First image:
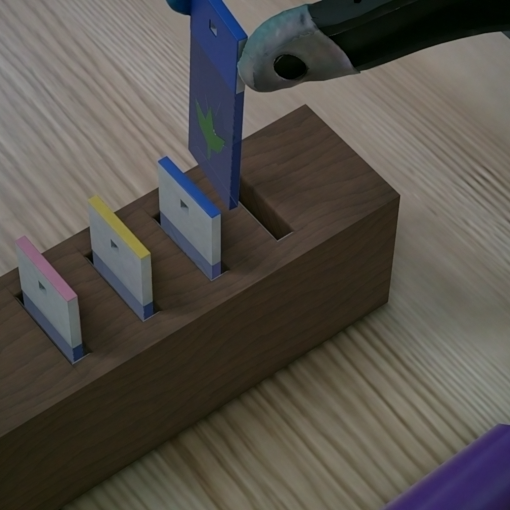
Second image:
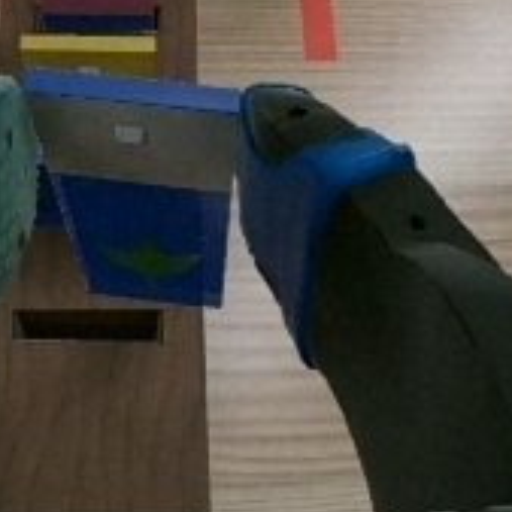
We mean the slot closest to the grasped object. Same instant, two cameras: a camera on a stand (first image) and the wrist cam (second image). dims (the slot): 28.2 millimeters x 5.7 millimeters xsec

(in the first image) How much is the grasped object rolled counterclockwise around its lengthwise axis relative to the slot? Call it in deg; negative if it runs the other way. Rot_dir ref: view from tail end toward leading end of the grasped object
-8
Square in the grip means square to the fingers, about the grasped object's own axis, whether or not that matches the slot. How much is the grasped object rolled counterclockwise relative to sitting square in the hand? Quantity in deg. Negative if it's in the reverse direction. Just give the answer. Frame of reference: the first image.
-7
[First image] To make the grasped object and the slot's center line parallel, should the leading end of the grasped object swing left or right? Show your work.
Leading end at x=212, y=177
50 mm back along its center line: x=216, y=68
If it were straight, that would be at x=212, y=61
The difference has a component of 4.9 px right
At about 3.63 px/mm, that's 4.9 / 3.63 = 1.3 mm
Its tail end leans asin(1.3 / 50) = 1° that way, so its leading end points left
So: right
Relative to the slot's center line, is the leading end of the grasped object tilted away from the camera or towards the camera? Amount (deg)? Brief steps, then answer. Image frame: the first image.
If it were straight, the grasped object would be seen about 40° from end-on
It's seen about 37° from end-on
Its tail end leans 40 - 37 = 3° towards the camera, so its leading end points away from the camera
So: away, 3°
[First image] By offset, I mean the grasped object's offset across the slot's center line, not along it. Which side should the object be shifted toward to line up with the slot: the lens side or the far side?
the lens side
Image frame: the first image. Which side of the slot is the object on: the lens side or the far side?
the far side
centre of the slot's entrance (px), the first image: x=255, y=204
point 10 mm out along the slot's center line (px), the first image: x=256, y=183
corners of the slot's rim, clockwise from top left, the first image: x=217, y=179, x=235, y=169, x=294, y=230, x=276, y=240
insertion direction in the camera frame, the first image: [-0.01, 0.61, 0.79]
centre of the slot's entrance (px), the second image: x=85, y=326
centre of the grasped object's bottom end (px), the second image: x=156, y=294
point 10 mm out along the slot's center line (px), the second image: x=82, y=311
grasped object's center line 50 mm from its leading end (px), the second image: x=141, y=183
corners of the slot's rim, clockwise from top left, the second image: x=12, y=309, x=160, y=311, x=160, y=343, x=11, y=340
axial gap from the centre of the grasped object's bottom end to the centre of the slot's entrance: 3.3 mm
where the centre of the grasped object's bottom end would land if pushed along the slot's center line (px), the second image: x=156, y=299
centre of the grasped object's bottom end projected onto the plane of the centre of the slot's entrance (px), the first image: x=212, y=185
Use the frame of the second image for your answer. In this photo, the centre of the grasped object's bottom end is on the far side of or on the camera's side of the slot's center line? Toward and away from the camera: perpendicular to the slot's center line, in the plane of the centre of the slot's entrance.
far side
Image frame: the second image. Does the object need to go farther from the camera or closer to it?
Closer to the camera, by 4.6 mm.
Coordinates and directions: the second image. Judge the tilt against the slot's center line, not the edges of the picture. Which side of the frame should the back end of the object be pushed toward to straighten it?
Right
